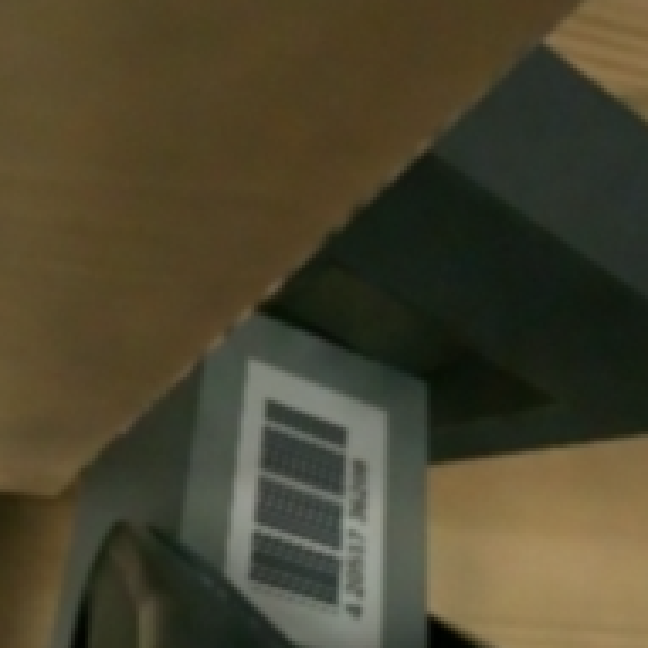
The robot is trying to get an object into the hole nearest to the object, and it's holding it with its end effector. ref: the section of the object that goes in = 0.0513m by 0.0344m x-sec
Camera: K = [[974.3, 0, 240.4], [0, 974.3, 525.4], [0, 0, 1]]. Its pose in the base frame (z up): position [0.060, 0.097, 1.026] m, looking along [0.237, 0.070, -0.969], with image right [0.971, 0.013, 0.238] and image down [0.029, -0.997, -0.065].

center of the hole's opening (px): (360, 370)
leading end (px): (241, 427)
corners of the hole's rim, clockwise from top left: (205, 345), (336, 264), (561, 402), (376, 440)
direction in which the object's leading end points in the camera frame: [0.09, -0.86, 0.50]
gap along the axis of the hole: 1.64 cm
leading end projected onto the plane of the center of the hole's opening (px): (281, 336)
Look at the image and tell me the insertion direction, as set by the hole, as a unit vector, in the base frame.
[0.39, 0.92, 0.00]
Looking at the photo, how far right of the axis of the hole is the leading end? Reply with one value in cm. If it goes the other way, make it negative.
-1.39
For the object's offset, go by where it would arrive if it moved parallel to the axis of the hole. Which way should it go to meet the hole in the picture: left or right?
Right
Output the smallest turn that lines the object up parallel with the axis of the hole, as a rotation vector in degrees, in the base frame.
[22, -10, -11]
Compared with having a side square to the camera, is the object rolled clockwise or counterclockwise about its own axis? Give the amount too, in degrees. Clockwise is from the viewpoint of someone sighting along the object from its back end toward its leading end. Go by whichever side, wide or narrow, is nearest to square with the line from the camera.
clockwise, 24°
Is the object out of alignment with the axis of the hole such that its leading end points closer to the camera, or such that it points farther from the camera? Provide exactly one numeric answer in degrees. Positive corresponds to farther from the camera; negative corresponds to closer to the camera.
22
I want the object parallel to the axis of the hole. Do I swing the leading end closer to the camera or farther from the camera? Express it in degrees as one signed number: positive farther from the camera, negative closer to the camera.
-22
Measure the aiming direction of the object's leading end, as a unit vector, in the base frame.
[0.18, 0.90, -0.41]
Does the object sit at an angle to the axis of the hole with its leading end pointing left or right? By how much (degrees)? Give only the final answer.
left, 15°
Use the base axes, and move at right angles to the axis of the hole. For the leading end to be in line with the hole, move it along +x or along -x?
+x
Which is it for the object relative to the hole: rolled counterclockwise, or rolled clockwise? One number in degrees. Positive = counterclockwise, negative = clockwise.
-1
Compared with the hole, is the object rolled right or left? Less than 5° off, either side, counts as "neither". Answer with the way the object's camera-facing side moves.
neither
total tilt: 27°
